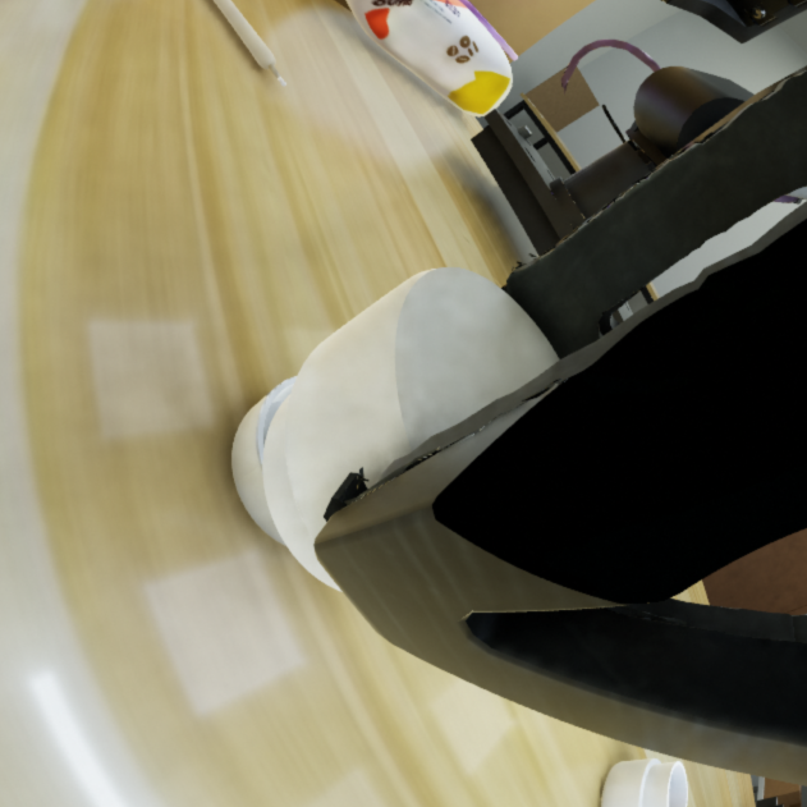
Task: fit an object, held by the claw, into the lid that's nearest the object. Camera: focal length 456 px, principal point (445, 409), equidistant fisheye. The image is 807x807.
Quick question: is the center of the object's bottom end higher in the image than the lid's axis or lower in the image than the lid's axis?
lower

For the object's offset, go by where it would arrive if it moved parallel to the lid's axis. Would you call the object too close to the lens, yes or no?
Yes

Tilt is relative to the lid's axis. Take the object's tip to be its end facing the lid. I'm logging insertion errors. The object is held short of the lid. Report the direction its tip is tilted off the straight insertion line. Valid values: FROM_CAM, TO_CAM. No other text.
FROM_CAM

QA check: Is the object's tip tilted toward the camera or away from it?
The tip is tilted 3° away from the camera.

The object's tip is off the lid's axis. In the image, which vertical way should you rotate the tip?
Down

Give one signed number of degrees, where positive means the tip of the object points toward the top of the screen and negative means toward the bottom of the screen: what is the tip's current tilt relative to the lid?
4
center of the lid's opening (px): (336, 454)
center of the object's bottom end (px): (365, 481)
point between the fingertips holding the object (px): (466, 417)
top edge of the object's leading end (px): (316, 378)
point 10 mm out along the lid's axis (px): (370, 434)
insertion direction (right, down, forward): [-0.75, 0.41, 0.53]
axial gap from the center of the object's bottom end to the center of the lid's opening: 21.4 mm
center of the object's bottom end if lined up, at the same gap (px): (417, 407)
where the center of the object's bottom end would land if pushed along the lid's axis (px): (280, 521)
